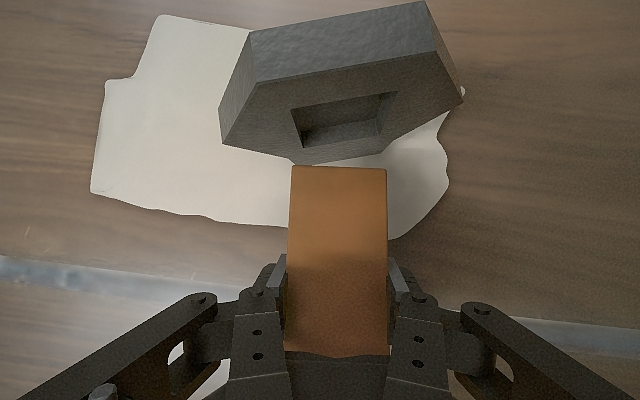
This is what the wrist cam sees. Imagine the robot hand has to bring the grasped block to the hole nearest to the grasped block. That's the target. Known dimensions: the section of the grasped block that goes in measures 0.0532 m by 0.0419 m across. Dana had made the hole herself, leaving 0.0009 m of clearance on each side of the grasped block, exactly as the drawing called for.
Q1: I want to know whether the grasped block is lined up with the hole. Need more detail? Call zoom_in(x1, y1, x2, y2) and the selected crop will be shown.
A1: zoom_in(120, 30, 490, 400)
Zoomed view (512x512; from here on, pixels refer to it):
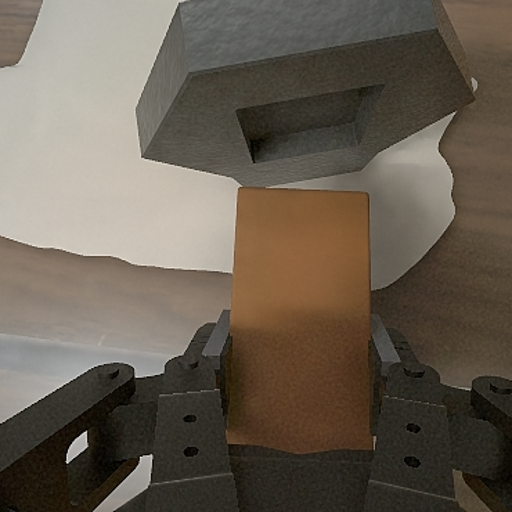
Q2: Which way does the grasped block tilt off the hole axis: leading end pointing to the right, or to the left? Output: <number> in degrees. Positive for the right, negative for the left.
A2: 12
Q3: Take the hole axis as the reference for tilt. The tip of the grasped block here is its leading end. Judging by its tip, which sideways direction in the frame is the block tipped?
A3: Right
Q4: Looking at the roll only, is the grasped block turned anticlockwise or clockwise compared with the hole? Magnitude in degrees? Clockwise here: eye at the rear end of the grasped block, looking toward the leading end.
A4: 0°
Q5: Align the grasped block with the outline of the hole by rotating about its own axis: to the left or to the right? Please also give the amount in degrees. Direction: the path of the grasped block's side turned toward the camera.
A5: 0°
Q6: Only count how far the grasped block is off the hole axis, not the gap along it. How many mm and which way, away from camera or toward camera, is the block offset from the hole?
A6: 13.8 mm away from the camera.
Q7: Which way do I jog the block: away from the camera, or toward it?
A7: toward
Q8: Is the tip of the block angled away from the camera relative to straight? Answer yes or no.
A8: yes
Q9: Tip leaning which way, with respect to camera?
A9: Away from the camera.
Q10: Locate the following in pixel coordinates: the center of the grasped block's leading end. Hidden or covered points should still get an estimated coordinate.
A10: (302, 211)
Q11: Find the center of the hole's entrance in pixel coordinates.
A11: (307, 130)
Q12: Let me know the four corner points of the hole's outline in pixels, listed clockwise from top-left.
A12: (234, 109), (385, 83), (358, 145), (253, 163)
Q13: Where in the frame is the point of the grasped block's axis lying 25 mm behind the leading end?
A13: (298, 278)
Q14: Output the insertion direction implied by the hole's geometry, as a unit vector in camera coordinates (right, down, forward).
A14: [-0.16, -0.98, 0.13]
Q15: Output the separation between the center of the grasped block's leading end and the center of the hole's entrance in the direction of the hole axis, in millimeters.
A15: 25.2
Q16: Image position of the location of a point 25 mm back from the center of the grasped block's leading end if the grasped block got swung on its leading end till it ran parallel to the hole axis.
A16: (313, 278)
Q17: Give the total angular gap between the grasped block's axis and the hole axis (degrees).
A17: 14
